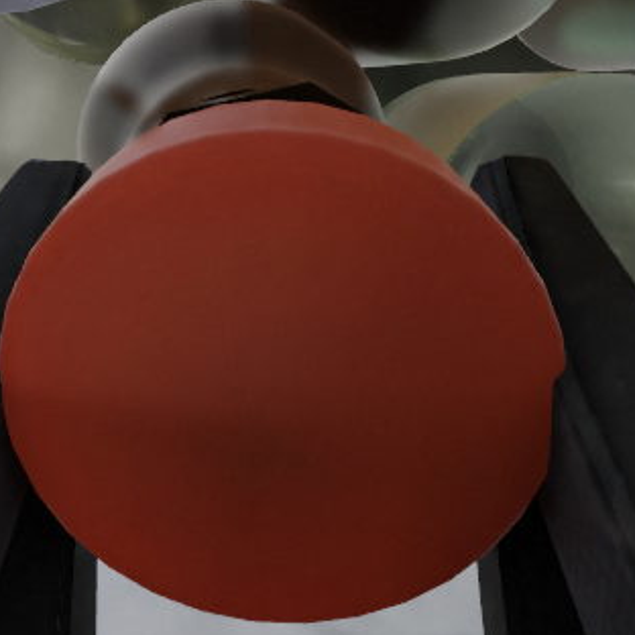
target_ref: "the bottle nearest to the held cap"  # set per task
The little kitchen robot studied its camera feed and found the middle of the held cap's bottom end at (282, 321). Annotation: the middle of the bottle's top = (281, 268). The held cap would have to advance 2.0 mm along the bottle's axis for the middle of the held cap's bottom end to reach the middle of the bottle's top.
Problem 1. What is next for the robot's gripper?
Swing the held cap's back end 4 degrees right and 7 degrees up in the image, pivoting on its leading end. Shift the held cap 3.2 mm up in the image. Then guide it straight on.

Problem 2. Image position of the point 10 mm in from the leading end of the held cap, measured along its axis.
(284, 383)

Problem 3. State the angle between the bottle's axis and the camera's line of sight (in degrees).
12 degrees

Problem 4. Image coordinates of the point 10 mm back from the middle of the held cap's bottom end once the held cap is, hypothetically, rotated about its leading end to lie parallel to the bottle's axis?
(296, 363)

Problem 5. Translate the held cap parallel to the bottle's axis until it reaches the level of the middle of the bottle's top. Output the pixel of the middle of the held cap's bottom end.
(280, 313)
